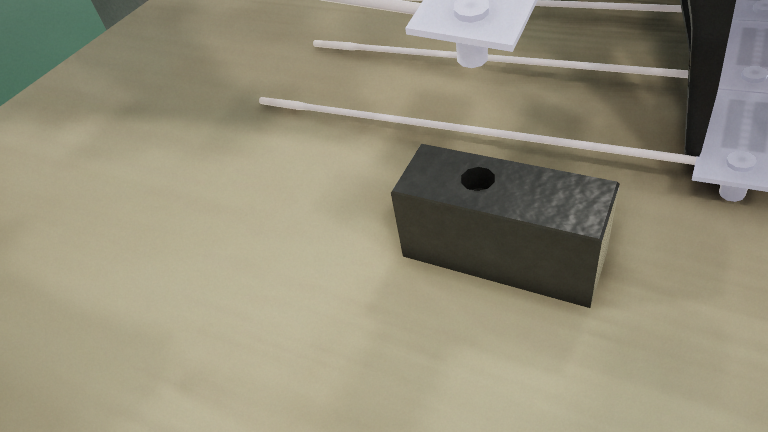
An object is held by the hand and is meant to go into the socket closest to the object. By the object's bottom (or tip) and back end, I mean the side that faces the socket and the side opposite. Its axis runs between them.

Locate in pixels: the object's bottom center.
(472, 57)
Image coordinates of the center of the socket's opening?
(477, 178)
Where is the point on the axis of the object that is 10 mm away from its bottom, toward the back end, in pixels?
(471, 14)
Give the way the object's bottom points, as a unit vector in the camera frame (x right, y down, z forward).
[0.13, 0.60, 0.79]
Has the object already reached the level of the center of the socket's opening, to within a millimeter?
No
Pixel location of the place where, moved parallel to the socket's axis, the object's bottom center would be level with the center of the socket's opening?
(477, 179)
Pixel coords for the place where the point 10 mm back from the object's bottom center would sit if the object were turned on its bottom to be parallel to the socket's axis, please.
(470, 11)
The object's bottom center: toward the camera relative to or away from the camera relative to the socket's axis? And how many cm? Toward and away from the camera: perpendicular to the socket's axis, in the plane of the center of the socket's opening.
0.0 cm
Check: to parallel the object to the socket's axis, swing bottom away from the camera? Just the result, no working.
No
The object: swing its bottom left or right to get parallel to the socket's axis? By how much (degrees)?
Right, 1°
